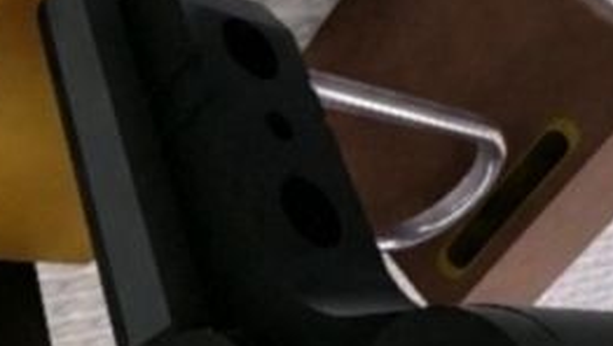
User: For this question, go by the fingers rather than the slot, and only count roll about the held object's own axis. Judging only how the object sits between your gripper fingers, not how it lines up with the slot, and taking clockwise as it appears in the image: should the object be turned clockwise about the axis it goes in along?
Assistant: Yes

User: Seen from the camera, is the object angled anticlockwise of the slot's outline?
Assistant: No

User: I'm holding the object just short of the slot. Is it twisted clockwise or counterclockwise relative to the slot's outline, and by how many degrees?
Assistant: Clockwise, 3 degrees.

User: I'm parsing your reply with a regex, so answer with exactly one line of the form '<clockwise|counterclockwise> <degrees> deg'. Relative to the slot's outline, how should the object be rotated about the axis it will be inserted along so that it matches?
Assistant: counterclockwise 3 deg
